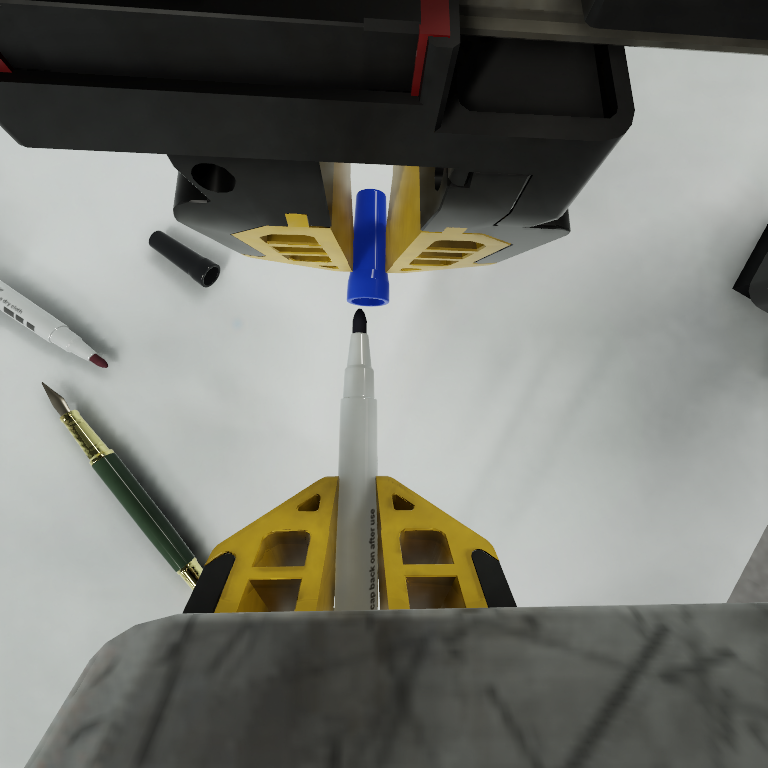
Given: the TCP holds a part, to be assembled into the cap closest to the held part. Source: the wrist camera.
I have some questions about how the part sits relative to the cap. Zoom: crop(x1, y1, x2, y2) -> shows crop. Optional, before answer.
crop(290, 270, 410, 390)
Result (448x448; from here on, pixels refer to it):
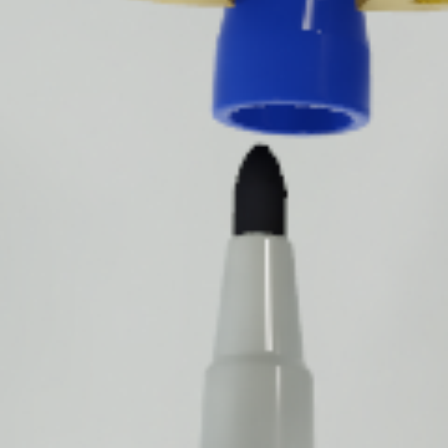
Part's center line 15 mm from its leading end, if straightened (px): (255, 321)

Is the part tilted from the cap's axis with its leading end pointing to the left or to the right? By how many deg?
1.2 deg left

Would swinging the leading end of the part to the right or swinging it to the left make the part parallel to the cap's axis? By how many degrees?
1.2 deg right
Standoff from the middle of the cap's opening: 3 mm
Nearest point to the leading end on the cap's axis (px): (290, 151)
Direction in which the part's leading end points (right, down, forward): [0.00, -0.98, 0.17]
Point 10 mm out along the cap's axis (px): (287, 235)
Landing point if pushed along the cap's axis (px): (261, 113)

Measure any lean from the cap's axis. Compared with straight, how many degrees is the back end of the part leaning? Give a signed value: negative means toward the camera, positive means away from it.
-8.5°

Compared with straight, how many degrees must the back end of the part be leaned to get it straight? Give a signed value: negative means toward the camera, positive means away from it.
+8.5°
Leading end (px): (260, 145)
